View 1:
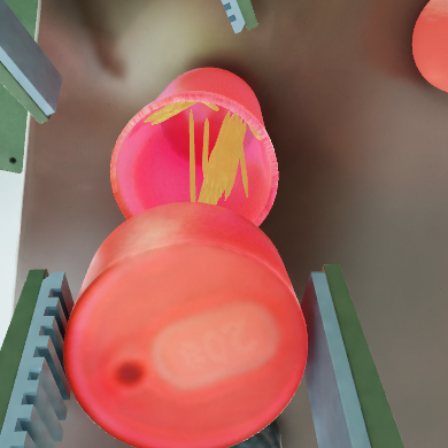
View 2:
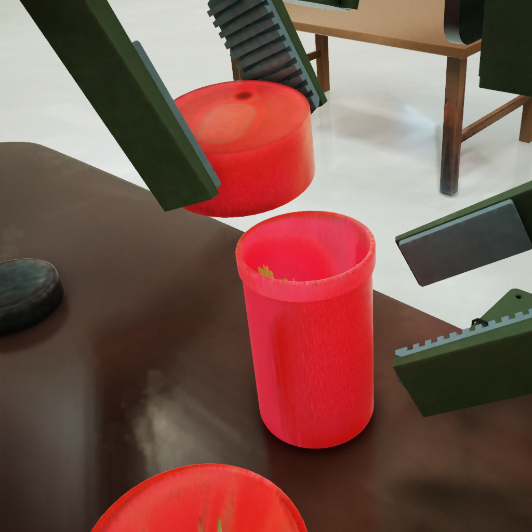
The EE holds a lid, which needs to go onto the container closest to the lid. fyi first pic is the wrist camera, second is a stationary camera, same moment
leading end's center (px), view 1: x=187, y=298
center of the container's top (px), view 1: x=193, y=178
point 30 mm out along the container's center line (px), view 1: x=181, y=224
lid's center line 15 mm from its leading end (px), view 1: x=187, y=334
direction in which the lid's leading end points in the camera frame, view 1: [-0.07, -0.23, 0.97]
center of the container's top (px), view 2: x=304, y=243
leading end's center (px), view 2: x=240, y=173
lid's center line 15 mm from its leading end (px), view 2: x=234, y=134
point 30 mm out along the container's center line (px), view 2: x=299, y=163
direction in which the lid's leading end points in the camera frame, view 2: [0.10, 0.76, 0.64]
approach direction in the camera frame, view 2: [0.09, 0.83, 0.55]
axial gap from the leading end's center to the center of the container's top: 22.1 mm
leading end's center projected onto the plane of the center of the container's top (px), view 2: x=247, y=229
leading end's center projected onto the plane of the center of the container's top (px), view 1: x=195, y=254

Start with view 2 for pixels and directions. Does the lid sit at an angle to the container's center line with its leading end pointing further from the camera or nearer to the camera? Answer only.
further

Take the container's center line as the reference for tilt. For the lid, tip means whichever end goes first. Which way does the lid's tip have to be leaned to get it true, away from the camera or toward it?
Toward

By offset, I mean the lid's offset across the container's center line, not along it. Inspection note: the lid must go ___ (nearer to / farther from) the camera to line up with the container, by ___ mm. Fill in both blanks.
Nearer to, 14.1 mm

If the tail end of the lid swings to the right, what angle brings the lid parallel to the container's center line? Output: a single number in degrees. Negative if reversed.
1

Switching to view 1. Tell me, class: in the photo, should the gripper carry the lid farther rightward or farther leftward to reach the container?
It should carry it farther leftward.

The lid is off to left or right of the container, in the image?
Right
